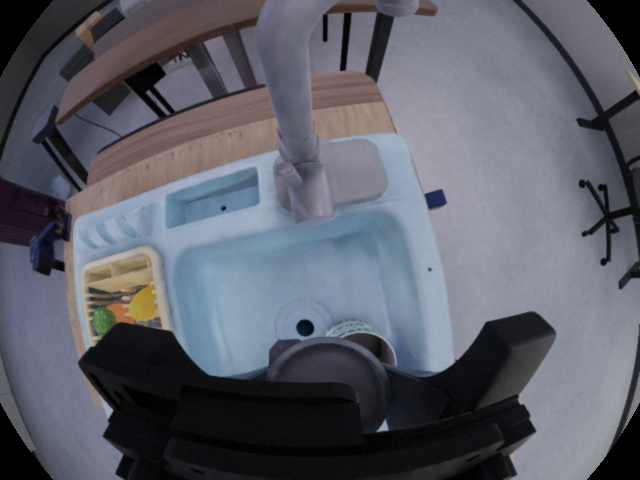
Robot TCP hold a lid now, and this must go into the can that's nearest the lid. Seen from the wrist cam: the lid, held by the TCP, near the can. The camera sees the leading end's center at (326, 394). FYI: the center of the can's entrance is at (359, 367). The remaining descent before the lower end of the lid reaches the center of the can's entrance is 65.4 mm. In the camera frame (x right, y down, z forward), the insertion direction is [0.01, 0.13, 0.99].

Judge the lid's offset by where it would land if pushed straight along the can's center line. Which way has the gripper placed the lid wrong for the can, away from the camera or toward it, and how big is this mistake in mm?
Toward the camera, 16 mm.

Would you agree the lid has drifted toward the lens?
Yes

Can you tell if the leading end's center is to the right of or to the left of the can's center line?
left

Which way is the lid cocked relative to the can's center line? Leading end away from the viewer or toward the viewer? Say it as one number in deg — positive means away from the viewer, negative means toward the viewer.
13

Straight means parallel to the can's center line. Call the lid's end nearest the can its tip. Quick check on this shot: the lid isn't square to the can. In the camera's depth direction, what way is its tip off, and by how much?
Away from the camera, 13°

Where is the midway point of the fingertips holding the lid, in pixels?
(324, 370)

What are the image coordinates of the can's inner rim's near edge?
(352, 333)

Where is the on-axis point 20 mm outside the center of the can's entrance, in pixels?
(362, 377)

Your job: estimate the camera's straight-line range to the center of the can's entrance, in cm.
20.6 cm

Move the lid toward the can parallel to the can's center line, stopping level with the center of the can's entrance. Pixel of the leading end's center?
(325, 356)
